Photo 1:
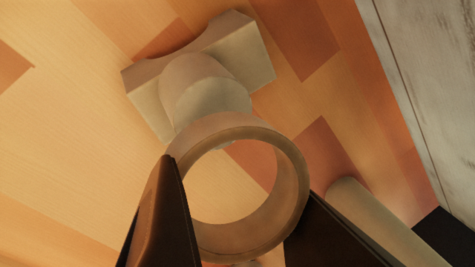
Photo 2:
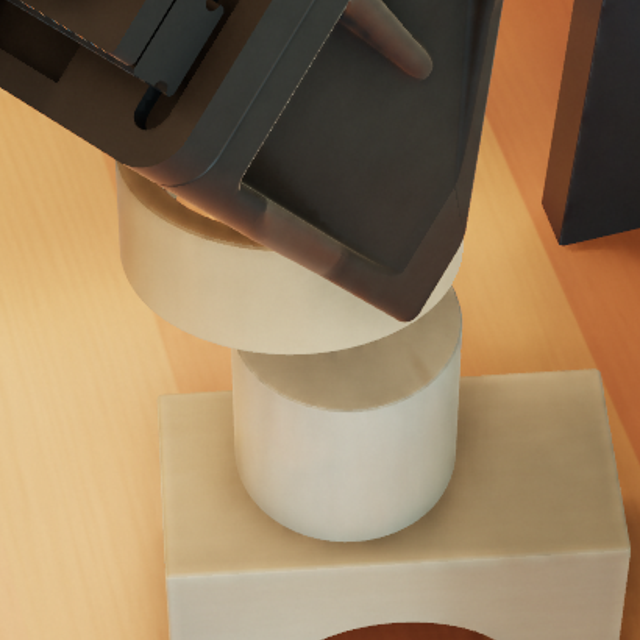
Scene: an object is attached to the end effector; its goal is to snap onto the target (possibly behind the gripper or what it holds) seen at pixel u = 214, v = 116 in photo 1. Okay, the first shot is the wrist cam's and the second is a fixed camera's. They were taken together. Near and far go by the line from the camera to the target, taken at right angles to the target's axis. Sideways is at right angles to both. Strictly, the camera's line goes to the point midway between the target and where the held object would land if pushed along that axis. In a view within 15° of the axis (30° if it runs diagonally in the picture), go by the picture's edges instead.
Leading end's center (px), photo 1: [226, 175]
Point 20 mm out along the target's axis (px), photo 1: [235, 145]
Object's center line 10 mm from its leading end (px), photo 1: [235, 190]
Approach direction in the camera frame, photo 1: [-0.36, -0.47, 0.80]
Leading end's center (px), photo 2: [291, 245]
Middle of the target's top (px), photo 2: [346, 317]
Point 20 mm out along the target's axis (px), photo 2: [346, 213]
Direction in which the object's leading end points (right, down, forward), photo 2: [0.02, 0.82, 0.57]
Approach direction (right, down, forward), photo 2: [0.03, 0.68, 0.73]
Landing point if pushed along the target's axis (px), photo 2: [293, 361]
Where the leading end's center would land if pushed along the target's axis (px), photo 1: [205, 139]

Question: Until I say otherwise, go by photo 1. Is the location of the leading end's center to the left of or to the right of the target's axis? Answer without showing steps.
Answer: Left

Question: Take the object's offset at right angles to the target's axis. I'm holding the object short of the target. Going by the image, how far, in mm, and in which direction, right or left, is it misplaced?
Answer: 7.2 mm, left

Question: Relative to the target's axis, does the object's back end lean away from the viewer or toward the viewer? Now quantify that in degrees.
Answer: 12 degrees toward

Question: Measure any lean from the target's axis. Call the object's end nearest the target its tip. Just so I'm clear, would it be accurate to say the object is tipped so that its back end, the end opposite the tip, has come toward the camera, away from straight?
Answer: Yes

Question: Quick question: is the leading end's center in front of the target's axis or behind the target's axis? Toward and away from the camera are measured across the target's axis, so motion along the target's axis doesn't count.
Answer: Behind

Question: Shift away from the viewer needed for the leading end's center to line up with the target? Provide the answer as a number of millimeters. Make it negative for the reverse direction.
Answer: -6.1
